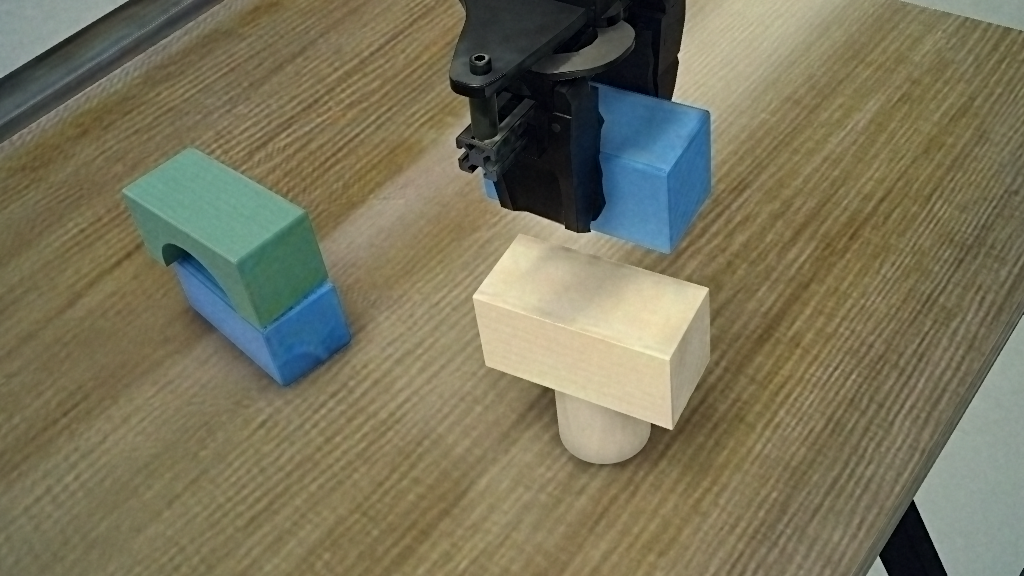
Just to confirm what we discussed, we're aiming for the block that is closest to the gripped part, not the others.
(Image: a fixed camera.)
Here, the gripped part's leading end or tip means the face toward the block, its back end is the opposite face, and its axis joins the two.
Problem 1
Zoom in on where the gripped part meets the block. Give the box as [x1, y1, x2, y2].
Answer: [400, 100, 870, 570]
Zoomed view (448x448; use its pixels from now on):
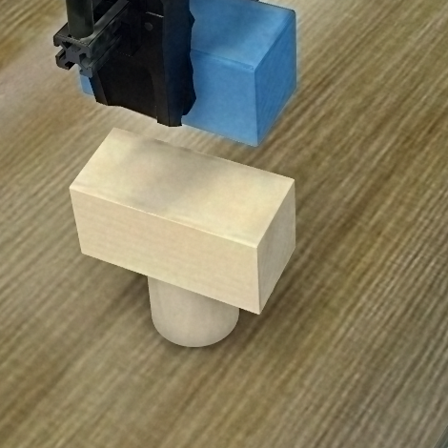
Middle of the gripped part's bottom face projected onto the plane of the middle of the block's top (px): (190, 131)
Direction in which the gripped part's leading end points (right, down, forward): [0.11, 0.71, 0.69]
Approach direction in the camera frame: [0.10, 0.72, 0.68]

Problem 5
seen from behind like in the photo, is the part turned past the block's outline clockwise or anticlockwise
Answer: clockwise

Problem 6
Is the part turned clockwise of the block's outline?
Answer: Yes.

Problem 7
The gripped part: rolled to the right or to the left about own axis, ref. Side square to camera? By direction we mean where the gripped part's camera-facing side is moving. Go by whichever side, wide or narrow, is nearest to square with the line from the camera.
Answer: Left
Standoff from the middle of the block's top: 16.2 mm
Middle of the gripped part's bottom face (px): (188, 91)
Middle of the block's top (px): (180, 182)

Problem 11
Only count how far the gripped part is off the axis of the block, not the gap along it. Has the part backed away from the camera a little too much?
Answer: Yes

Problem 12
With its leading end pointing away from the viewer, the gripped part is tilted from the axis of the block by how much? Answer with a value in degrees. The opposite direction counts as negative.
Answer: 0.9

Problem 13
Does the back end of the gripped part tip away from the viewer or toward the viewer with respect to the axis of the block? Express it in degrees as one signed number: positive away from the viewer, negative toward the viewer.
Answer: -0.9
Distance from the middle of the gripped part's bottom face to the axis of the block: 22.9 mm
